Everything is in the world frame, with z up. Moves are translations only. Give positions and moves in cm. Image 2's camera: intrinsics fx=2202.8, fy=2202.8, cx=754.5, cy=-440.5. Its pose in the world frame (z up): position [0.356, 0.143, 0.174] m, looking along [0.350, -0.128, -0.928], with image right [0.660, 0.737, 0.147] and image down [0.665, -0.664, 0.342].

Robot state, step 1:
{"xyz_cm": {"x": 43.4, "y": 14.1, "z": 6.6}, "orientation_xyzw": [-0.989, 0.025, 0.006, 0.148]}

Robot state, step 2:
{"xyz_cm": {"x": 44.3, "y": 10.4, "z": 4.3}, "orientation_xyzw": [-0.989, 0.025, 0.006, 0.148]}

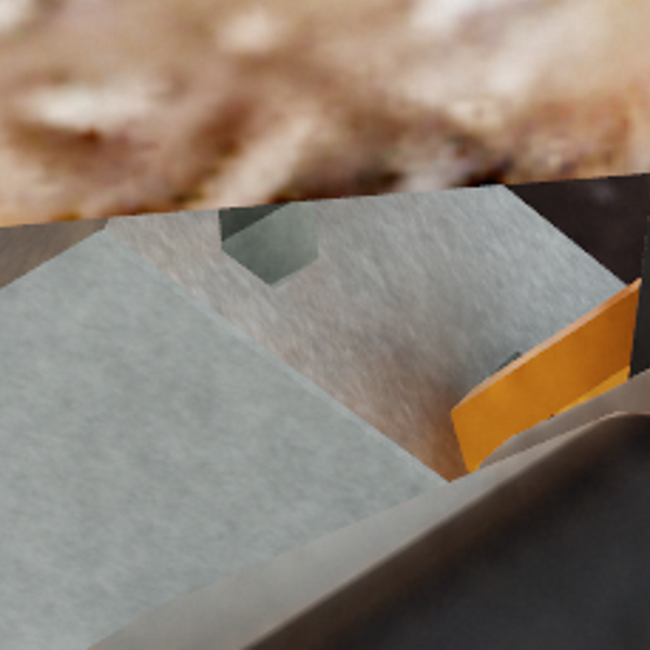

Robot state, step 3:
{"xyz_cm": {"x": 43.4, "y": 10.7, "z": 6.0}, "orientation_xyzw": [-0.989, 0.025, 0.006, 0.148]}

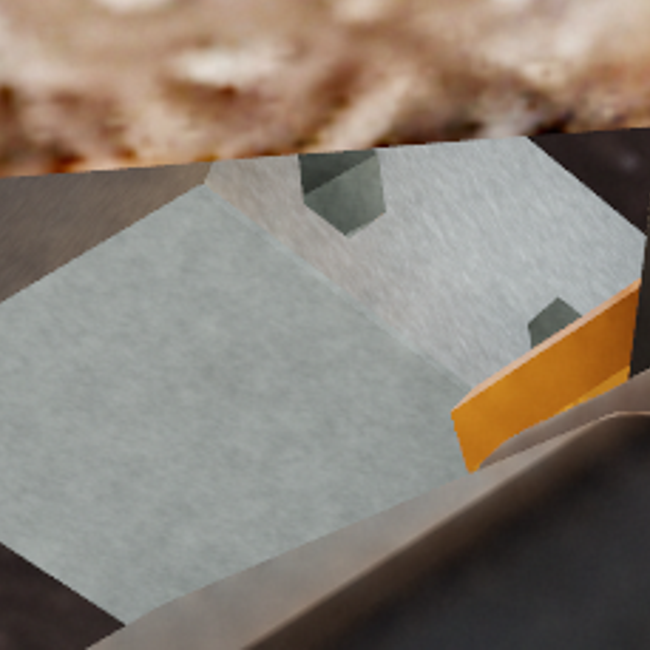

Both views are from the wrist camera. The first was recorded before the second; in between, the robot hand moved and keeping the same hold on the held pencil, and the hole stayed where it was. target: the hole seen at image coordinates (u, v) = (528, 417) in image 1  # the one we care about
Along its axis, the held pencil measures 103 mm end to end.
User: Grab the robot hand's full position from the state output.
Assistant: {"x": 43.4, "y": 10.7, "z": 6.0}
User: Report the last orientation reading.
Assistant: [-0.989, 0.025, 0.006, 0.148]
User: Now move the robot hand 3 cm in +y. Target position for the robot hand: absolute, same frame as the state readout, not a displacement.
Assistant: {"x": 43.4, "y": 13.7, "z": 6.0}
